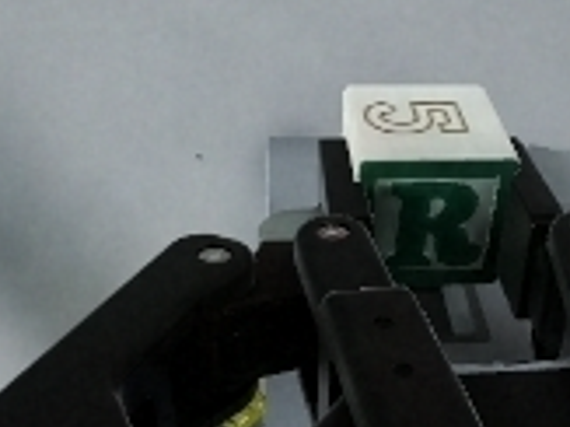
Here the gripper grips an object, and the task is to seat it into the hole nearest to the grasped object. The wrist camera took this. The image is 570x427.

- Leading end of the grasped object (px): (413, 242)
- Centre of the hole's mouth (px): (394, 288)
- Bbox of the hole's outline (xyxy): [320, 246, 477, 335]
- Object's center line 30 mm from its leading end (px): (426, 119)
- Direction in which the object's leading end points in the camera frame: [0.00, 0.87, 0.50]
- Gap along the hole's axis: 12 mm
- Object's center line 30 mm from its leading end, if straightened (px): (430, 117)
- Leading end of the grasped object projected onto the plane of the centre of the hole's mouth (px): (407, 284)
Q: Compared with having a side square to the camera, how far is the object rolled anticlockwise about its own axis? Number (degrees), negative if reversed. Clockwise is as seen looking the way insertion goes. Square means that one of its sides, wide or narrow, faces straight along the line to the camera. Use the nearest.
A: +12
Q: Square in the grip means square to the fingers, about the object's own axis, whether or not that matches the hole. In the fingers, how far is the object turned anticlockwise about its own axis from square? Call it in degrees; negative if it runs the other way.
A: 0
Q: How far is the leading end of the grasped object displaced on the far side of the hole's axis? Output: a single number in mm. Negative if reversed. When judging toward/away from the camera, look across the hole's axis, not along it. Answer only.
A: +2
